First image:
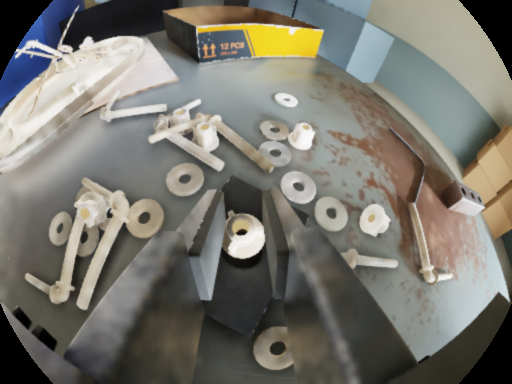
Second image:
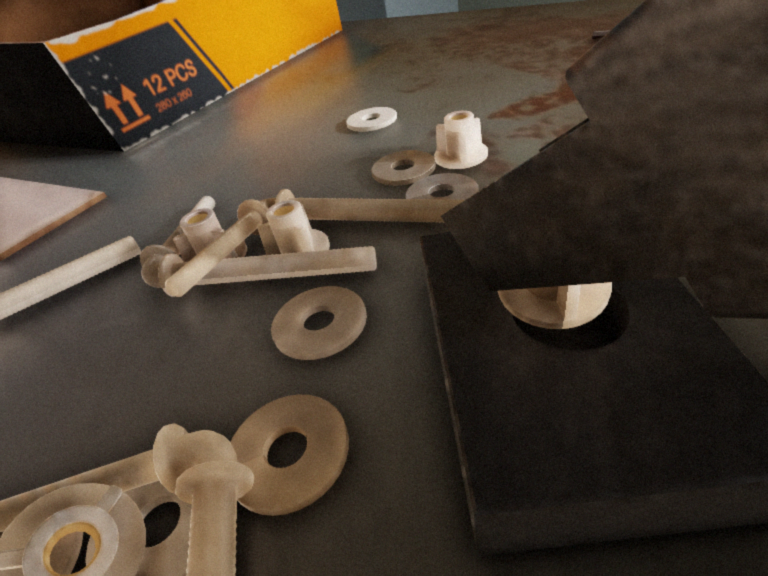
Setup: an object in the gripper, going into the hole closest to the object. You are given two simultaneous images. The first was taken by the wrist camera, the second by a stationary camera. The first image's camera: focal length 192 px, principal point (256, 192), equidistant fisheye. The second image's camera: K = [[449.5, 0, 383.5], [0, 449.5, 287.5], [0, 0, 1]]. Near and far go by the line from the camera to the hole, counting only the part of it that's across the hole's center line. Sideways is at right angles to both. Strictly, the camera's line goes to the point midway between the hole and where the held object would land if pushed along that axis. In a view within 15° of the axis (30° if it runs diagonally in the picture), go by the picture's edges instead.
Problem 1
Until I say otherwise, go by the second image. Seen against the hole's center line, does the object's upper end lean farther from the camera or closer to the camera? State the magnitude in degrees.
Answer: closer, 9.3°
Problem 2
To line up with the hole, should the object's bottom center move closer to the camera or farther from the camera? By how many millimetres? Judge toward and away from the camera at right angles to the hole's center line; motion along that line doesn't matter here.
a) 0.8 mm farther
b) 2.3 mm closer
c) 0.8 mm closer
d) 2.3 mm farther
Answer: b
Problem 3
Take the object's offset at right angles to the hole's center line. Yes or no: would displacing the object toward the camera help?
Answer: Yes
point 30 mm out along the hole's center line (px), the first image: (249, 226)
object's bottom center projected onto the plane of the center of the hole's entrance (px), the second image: (550, 299)
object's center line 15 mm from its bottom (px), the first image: (241, 229)
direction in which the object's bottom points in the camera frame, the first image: [-0.03, 0.43, 0.90]
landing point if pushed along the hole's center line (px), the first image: (241, 238)
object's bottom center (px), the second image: (551, 285)
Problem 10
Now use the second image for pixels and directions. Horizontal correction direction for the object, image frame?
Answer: right
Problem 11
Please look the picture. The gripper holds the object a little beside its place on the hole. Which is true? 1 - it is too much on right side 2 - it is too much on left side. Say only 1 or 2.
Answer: 2
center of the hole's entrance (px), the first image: (242, 246)
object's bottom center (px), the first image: (242, 236)
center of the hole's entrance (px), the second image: (567, 308)
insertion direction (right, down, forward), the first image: [-0.14, 0.52, 0.84]
